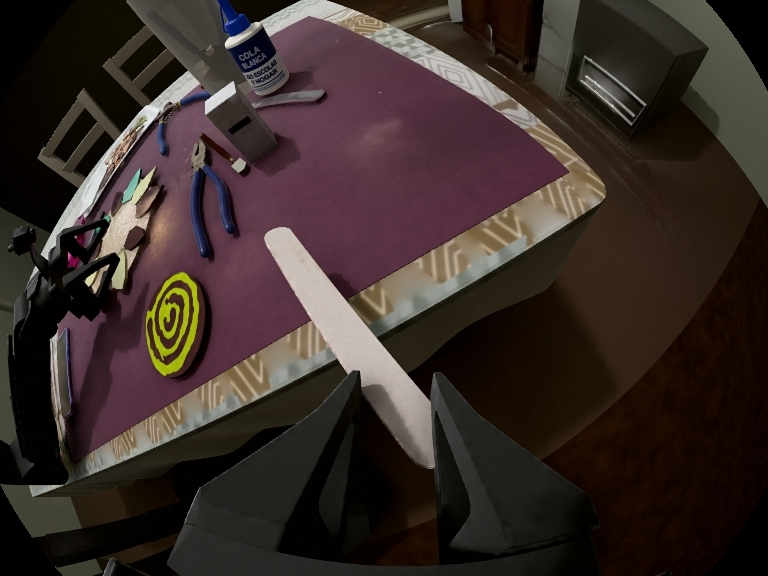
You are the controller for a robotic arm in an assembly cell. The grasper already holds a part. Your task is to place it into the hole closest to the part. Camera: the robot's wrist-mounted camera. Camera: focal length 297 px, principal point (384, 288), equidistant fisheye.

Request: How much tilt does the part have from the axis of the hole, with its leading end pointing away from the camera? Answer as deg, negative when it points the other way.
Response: 20

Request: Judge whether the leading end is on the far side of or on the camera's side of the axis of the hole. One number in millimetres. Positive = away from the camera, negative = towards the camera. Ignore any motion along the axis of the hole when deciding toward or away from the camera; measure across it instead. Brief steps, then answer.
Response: Leading end at (274, 230), hole at (239, 125)
Gap along the axis ≈ 151.4 mm
Pushed straight in, it lands at (244, 125)
Its miss has a component of 1.2 px away from the camera
Scale that way ≈ 0.79 px/mm
Offset = 1.2 / 0.79 = 1.5 mm
Answer: 1.5

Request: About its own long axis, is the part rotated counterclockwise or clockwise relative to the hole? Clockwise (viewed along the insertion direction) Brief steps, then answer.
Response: Across its leading end, its midline runs from (267, 233) to (281, 228)
Matched to the hole, that would run from (268, 236) to (280, 225)
So it's rolled about 27° clockwise
Answer: clockwise

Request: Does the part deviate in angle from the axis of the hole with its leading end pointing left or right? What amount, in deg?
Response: left, 8°
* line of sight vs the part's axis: 32°
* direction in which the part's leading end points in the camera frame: [-0.56, -0.58, 0.59]
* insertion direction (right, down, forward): [-0.43, -0.83, 0.34]
